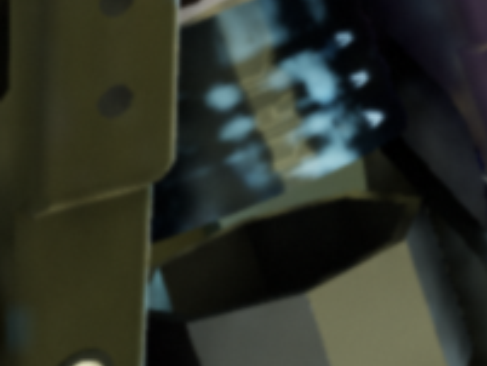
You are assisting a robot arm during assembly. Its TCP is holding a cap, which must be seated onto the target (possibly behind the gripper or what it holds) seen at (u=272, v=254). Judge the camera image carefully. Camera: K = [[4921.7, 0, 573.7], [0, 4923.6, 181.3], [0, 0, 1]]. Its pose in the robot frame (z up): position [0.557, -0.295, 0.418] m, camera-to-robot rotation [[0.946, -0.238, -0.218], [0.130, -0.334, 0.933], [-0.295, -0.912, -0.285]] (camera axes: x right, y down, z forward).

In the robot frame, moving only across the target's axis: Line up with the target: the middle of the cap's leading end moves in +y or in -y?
-y
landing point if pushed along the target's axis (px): (249, 252)
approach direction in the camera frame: [0.30, 0.91, 0.29]
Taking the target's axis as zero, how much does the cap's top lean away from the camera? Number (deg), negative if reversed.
10
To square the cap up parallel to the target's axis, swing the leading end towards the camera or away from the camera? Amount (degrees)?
away, 10°
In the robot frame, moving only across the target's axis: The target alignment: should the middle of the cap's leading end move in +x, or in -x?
+x
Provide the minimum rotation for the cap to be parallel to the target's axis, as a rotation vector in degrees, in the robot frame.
[8, 5, 0]
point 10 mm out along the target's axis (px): (234, 145)
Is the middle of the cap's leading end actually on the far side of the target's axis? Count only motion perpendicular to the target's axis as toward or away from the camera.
yes
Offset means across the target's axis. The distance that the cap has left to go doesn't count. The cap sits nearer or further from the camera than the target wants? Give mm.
Further, 2.9 mm.
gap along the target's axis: 5.3 mm
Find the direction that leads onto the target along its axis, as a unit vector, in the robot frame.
[0.00, 0.00, -1.00]
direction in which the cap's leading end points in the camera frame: [0.36, 0.93, 0.12]
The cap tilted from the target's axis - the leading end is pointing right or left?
right
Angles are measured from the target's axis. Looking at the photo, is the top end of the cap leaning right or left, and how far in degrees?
Left, 3°
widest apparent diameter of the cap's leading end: 389 px
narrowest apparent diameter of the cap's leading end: 39 px
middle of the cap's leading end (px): (229, 194)
